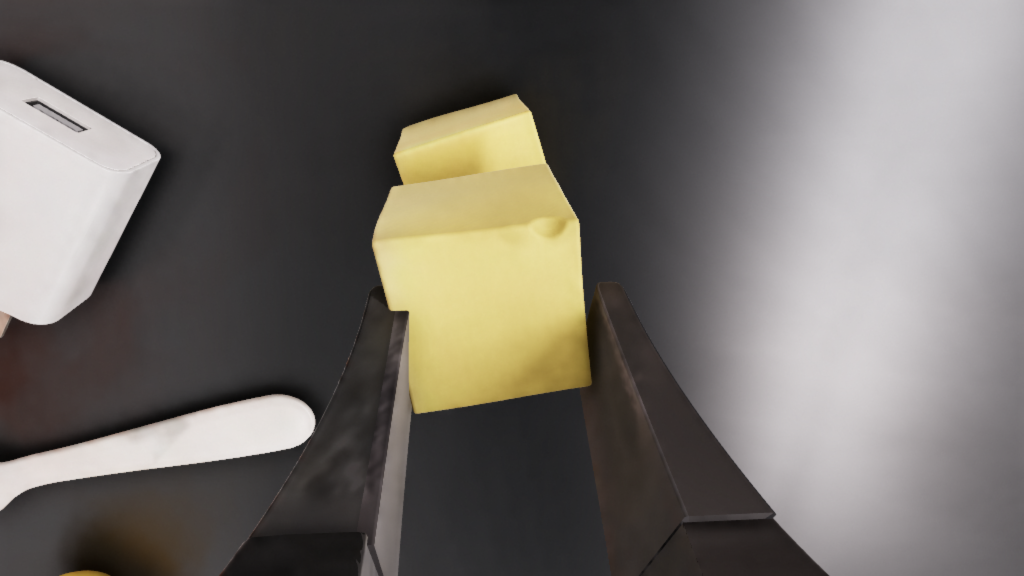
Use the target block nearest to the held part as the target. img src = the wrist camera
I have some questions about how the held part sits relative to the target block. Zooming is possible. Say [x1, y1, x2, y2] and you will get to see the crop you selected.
[300, 0, 730, 430]
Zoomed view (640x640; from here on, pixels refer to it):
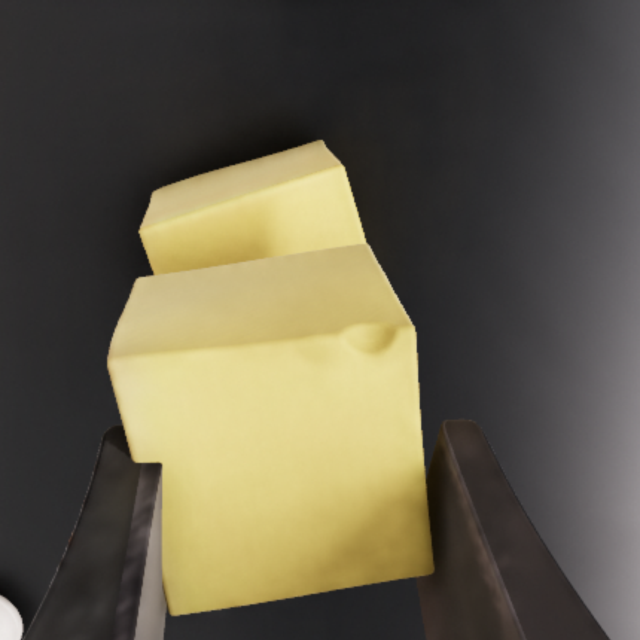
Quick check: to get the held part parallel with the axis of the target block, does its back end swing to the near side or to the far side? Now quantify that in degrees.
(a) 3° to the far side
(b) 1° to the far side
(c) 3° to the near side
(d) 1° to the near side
c
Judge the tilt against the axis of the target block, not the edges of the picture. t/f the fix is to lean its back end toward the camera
true
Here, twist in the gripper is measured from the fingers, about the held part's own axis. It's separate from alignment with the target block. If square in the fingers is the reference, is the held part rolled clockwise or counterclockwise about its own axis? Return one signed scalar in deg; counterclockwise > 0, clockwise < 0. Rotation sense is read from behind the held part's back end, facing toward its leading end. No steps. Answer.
10
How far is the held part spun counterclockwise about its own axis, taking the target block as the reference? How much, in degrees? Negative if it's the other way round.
-7
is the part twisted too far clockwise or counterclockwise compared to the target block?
clockwise
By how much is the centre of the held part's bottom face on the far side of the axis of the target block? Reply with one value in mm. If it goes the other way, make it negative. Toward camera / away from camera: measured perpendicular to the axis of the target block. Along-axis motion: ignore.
6
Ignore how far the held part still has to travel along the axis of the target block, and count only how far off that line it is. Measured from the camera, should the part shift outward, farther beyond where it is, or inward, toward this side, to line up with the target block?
Inward
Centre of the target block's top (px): (272, 298)
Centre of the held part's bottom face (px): (271, 369)
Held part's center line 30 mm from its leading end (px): (281, 463)
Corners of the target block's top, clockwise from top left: (136, 227), (346, 164), (398, 364), (205, 420)
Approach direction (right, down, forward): [-0.07, -0.39, 0.92]
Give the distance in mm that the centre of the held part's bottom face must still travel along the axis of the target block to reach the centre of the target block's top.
Unclear when looking along the axis: about 4 to 20 mm. A look from the side would settle it.
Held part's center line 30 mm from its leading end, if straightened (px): (278, 452)
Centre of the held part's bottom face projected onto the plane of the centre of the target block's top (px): (269, 337)
